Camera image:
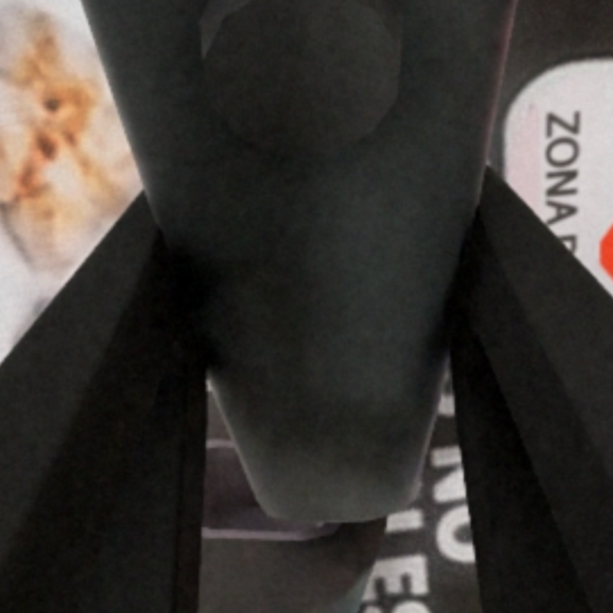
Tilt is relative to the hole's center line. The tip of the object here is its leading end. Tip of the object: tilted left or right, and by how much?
Right by 7°

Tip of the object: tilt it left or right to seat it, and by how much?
Left by 7°

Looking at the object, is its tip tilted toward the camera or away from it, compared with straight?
away

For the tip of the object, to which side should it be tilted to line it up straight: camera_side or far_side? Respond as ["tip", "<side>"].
["tip", "camera_side"]

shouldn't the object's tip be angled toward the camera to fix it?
yes

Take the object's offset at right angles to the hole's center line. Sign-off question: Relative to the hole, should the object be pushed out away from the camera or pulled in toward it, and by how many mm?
Out away from the camera, 2 mm

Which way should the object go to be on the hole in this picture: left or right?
left

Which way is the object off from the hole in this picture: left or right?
right
